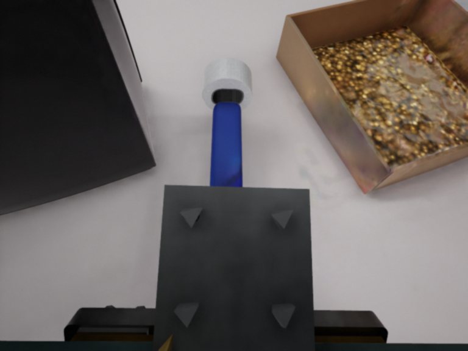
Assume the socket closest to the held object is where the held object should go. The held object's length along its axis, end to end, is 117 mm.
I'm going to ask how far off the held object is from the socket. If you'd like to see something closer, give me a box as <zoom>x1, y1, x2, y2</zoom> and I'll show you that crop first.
<zoom>140, 60, 280, 200</zoom>
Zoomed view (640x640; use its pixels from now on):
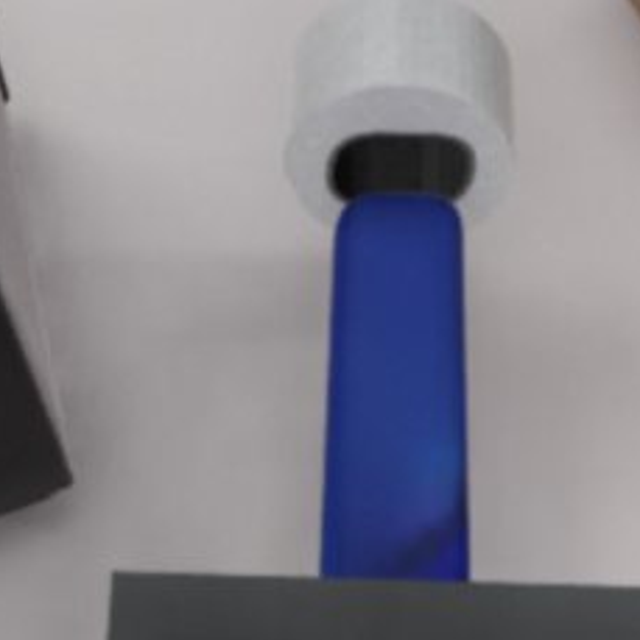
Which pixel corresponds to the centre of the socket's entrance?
(400, 172)
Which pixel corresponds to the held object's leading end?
(398, 208)
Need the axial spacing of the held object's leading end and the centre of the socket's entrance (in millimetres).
1
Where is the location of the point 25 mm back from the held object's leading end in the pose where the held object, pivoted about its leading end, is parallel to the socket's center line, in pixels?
(397, 347)
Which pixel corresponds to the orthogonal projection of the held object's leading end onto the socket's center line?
(400, 178)
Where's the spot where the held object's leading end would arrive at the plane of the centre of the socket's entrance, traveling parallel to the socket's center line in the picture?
(398, 202)
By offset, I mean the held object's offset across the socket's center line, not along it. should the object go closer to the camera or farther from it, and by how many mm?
closer to the camera, 6 mm
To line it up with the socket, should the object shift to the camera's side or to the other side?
the camera's side
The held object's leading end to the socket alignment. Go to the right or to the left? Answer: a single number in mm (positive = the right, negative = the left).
0
